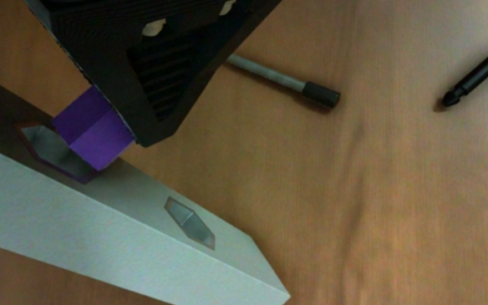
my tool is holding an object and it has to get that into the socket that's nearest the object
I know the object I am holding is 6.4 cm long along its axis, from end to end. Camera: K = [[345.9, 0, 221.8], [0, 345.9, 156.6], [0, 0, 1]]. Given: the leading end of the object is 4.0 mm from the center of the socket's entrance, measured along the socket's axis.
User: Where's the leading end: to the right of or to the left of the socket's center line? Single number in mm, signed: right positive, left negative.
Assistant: 4.3
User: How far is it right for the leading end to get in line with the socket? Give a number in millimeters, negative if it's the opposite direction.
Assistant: -4.3
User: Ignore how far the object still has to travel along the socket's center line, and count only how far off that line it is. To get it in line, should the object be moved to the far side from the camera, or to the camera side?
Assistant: To the camera side, 4.6 mm.
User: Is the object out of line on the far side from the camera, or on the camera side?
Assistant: On the far side from the camera, 4.6 mm.
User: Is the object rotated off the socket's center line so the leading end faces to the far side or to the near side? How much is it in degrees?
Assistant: Near side, 9°
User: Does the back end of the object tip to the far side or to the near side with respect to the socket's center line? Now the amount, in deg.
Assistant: Far side, 9°
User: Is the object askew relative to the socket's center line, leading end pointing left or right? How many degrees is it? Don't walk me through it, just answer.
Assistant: Left, 8°
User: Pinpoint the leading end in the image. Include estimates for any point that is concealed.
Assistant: [79, 146]
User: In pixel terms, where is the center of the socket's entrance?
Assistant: [60, 150]
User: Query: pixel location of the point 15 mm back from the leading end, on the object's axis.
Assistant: [108, 120]
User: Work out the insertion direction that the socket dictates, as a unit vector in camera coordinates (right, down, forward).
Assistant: [-0.68, 0.73, 0.12]
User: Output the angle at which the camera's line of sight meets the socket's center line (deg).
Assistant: 68°
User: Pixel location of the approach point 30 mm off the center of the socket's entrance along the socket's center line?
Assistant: [111, 90]
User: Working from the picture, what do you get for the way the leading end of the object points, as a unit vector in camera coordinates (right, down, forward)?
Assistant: [-0.74, 0.67, -0.08]
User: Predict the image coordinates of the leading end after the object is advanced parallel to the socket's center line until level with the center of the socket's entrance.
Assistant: [72, 153]
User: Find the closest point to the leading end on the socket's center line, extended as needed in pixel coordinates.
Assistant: [66, 142]
